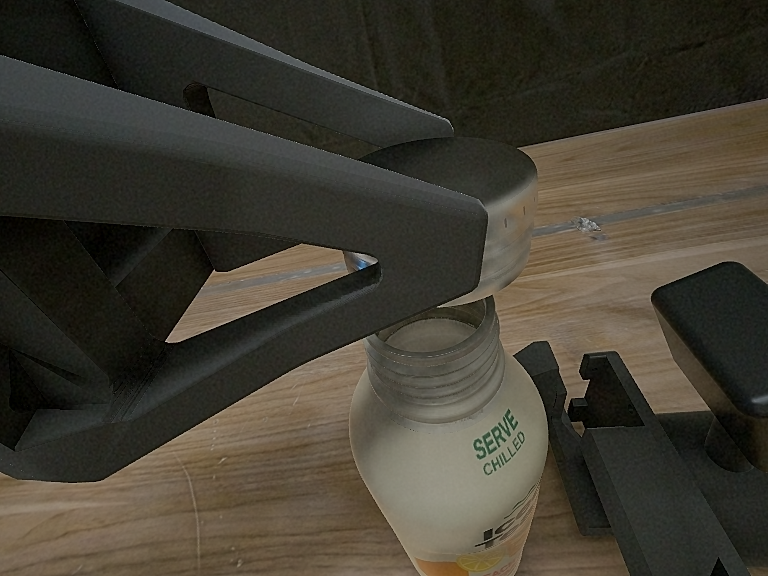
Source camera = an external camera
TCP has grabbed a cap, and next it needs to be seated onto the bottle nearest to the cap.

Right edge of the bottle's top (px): (494, 294)
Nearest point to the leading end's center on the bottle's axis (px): (416, 250)
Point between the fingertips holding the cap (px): (464, 190)
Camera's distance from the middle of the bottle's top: 8.5 cm
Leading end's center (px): (433, 245)
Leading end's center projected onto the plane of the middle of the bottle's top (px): (439, 300)
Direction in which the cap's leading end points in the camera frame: [0.14, 0.76, 0.64]
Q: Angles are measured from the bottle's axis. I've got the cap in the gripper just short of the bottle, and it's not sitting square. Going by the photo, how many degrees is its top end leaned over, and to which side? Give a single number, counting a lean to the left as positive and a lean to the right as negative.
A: -3.2°
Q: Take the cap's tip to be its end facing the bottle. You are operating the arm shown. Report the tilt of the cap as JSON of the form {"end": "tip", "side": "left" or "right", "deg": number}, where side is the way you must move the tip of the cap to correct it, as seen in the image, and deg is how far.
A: {"end": "tip", "side": "right", "deg": 3.2}
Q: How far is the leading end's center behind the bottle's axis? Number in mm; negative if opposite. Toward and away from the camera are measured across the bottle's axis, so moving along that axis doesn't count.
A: +1
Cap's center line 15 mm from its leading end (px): (429, 179)
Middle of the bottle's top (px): (424, 304)
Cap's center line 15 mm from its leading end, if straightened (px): (425, 180)
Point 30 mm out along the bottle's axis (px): (406, 191)
